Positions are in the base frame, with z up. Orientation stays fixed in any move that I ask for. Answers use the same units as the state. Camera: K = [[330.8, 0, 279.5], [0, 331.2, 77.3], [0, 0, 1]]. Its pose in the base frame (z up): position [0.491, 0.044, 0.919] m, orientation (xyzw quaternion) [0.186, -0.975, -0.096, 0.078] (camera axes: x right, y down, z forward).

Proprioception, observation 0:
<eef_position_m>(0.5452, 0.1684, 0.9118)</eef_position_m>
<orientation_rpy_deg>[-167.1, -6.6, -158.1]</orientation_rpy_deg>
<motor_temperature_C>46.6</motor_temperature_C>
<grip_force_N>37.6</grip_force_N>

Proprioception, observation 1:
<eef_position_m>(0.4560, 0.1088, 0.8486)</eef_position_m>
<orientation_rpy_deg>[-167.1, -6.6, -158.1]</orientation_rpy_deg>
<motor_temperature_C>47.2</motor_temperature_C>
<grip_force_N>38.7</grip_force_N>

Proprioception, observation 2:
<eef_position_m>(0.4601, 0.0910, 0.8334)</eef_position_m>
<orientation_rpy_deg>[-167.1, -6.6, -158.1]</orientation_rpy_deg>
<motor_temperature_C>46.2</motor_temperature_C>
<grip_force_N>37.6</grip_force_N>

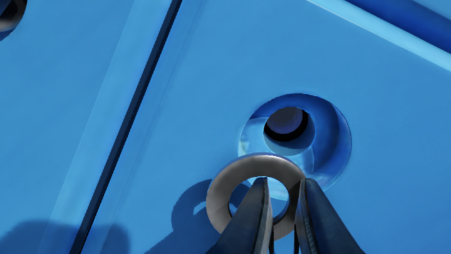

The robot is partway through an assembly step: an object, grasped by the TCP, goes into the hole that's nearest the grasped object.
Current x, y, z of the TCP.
(0.4601, 0.0910, 0.8334)

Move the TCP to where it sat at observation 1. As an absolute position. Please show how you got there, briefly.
Now at (0.4601, 0.0910, 0.8334)
Move by (-0.0041, 0.0178, 0.0152)
x: 0.4601 - 0.0041 = 0.4560
y: 0.0910 + 0.0178 = 0.1088
z: 0.8334 + 0.0152 = 0.8486
So: (0.4560, 0.1088, 0.8486)

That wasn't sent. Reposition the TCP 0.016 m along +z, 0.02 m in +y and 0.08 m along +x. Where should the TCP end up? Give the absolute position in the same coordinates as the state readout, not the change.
(0.5401, 0.1110, 0.8494)

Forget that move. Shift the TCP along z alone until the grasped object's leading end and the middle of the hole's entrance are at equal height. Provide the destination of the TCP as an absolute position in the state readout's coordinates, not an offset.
(0.4601, 0.0910, 0.8141)
